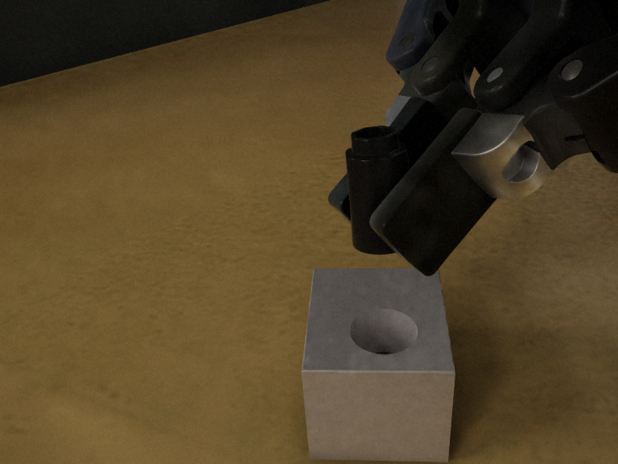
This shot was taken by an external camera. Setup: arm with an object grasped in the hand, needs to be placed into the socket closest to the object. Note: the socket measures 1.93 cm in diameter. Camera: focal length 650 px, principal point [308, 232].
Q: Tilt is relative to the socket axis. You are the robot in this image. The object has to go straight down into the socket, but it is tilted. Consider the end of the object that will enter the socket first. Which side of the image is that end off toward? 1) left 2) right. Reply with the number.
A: 2
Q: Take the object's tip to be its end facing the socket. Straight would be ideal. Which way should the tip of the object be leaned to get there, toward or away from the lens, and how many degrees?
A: Away from the lens, 9°
